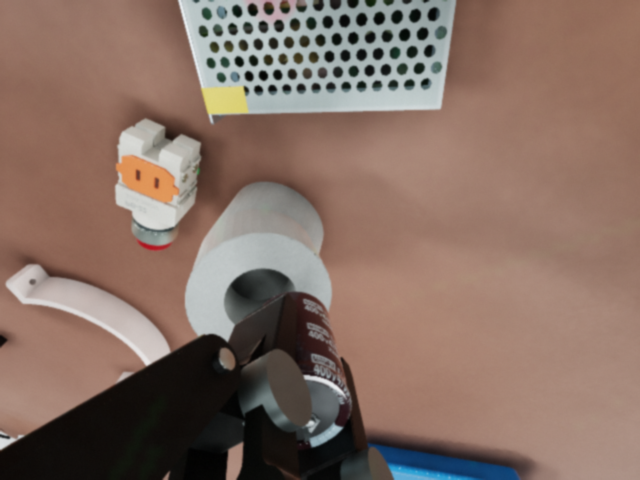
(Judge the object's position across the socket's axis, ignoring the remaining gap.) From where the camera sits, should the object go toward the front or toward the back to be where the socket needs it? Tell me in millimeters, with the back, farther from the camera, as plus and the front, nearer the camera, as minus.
-3.0 mm
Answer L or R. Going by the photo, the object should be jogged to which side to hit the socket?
L
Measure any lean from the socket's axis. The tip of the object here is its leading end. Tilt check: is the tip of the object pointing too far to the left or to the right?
right
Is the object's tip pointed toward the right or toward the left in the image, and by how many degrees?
Toward the right, 5°
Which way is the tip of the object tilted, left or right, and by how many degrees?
Right, 5 degrees
